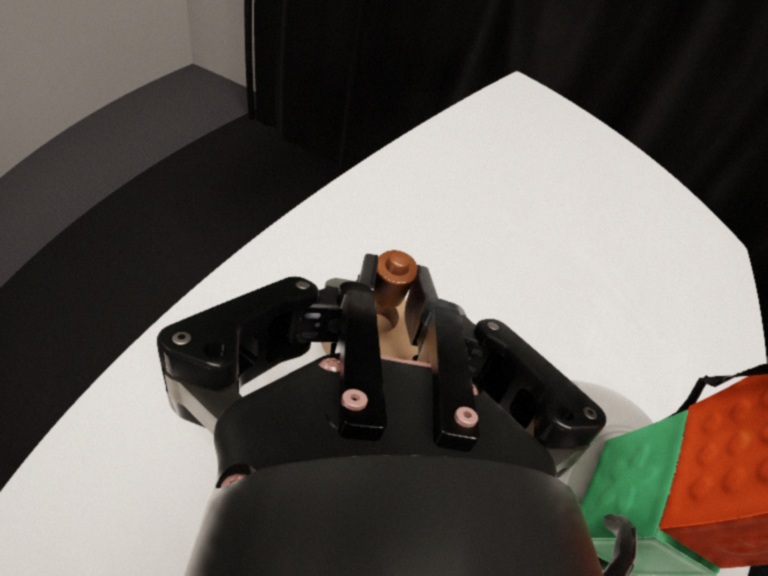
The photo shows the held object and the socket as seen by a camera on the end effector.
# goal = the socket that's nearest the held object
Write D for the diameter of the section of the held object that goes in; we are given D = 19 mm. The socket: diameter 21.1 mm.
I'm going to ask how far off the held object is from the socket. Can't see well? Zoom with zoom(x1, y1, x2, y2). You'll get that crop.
zoom(330, 260, 440, 370)
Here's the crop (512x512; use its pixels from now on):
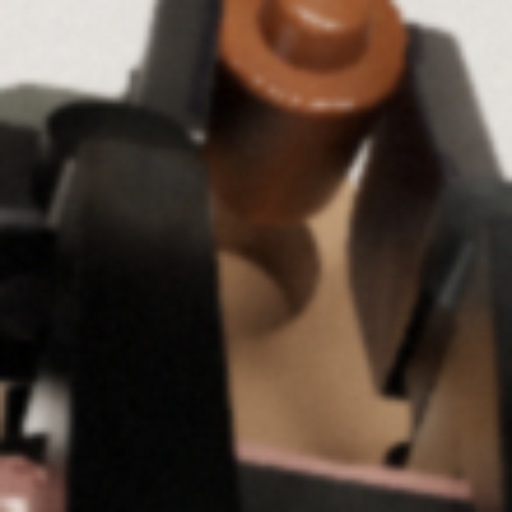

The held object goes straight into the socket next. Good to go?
Yes. It's lined up and straight, so push it straight in.

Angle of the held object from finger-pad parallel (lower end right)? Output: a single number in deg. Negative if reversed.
1
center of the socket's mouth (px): (235, 258)
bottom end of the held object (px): (269, 160)
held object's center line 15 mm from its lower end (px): (295, 81)
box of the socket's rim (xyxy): [148, 183, 320, 337]
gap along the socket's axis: 23 mm
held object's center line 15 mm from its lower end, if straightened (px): (295, 84)
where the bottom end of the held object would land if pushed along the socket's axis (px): (234, 258)
